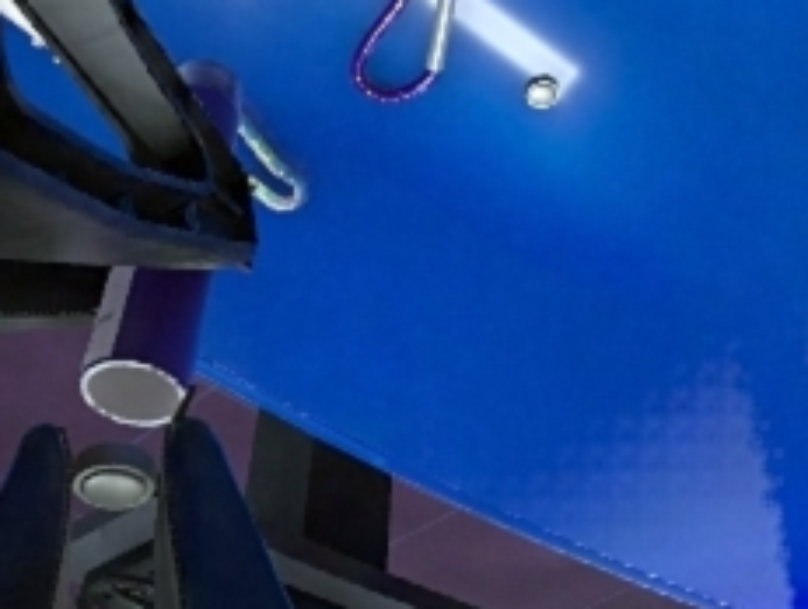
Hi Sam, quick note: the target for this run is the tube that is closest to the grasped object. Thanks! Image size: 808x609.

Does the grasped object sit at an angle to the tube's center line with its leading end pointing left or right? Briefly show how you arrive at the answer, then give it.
Leading end at (114, 465)
10 mm back along its center line: (111, 542)
If it were straight, that would be at (92, 544)
The difference has a component of 18.0 px right
At about 10.2 px/mm, that's 18.0 / 10.2 = 1.8 mm
Its tail end leans asin(1.8 / 10) = 10° that way, so its leading end points left
So: left
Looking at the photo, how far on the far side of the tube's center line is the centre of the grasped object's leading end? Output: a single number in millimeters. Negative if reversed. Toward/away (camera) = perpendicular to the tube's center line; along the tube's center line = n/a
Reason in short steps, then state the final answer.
Leading end at (114, 465), tube at (133, 393)
Gap along the axis ≈ 11.5 mm
Pushed straight in, it lands at (137, 382)
Its miss has a component of 11.6 px towards the camera
Scale that way ≈ 5.05 px/mm
Offset = 11.6 / 5.05 = 2.3 mm
So: -2.3
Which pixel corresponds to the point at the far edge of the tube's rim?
(126, 418)
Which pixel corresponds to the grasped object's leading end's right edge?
(156, 469)
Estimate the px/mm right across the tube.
8.8
